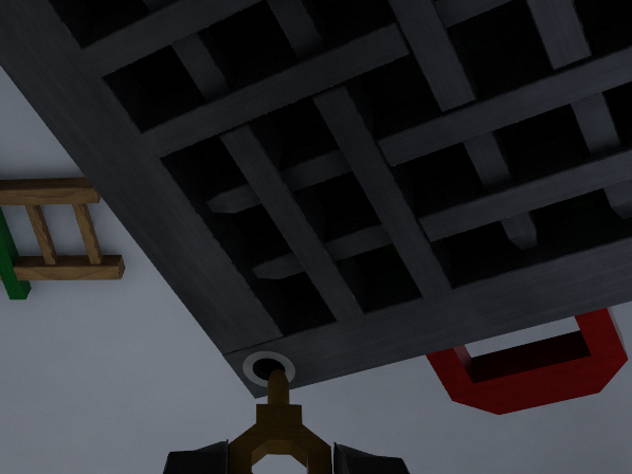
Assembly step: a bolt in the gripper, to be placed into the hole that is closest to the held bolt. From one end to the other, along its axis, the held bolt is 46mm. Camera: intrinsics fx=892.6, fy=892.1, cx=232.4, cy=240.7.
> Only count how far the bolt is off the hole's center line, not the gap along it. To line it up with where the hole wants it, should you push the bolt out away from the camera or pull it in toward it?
Push out
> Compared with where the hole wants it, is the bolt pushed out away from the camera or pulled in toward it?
Pulled in
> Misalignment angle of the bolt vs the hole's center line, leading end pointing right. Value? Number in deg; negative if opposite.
-6.8
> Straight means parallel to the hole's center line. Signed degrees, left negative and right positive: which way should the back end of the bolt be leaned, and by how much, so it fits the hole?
-6.8°
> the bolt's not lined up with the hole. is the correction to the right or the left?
to the left
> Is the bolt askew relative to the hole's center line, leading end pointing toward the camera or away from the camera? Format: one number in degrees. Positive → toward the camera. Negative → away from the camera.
-1.0
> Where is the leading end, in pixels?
[278, 373]
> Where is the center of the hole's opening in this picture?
[268, 369]
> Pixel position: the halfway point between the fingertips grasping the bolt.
[278, 448]
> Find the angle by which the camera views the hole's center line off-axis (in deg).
48.0°
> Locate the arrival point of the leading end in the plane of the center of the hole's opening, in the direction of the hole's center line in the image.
[279, 364]
